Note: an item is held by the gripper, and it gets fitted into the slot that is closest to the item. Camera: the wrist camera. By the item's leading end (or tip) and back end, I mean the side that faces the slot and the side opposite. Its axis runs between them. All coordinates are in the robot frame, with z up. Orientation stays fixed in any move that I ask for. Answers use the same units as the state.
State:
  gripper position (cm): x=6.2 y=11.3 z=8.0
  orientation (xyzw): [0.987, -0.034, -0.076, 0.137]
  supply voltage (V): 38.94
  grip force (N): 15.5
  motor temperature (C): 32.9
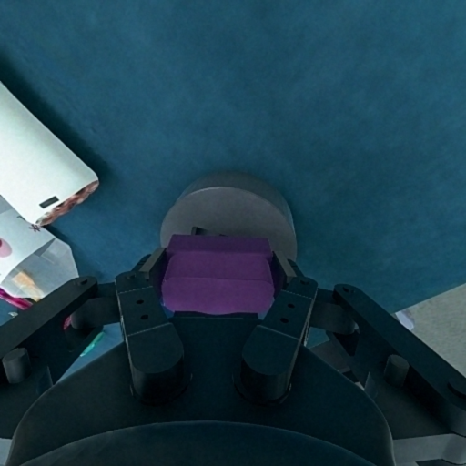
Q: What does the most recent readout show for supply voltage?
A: 38.94 V

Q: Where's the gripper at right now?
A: x=6.2 y=11.3 z=8.0

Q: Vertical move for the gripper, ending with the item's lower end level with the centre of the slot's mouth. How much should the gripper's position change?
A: x=0.0 y=0.0 z=-3.0
